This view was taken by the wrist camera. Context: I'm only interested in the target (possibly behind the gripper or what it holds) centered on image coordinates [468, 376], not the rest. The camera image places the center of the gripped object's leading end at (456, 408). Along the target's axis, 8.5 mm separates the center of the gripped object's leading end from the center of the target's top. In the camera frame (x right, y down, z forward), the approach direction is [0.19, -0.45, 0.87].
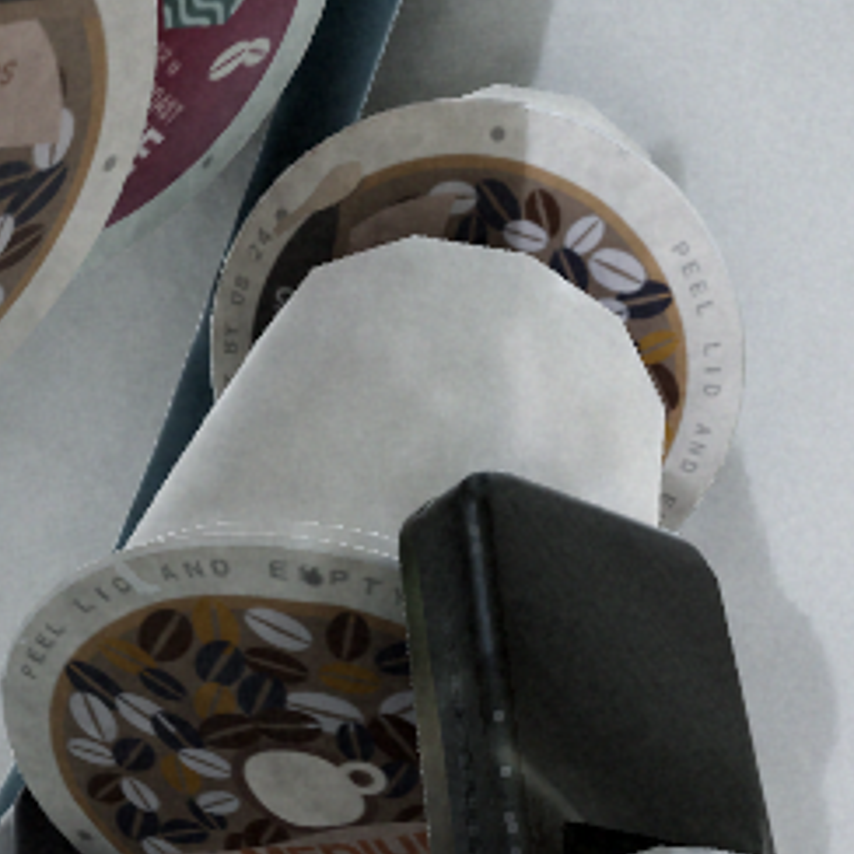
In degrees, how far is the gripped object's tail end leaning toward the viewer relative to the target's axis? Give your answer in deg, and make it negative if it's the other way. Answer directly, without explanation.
-19

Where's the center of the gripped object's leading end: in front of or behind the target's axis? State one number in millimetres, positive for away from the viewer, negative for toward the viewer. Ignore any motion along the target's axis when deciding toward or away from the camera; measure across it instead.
0.1
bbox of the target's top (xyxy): [208, 105, 743, 611]
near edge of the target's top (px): (554, 114)
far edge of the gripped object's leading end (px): (410, 544)
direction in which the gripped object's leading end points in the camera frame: [0.26, -0.70, 0.67]
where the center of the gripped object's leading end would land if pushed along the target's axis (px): (466, 376)
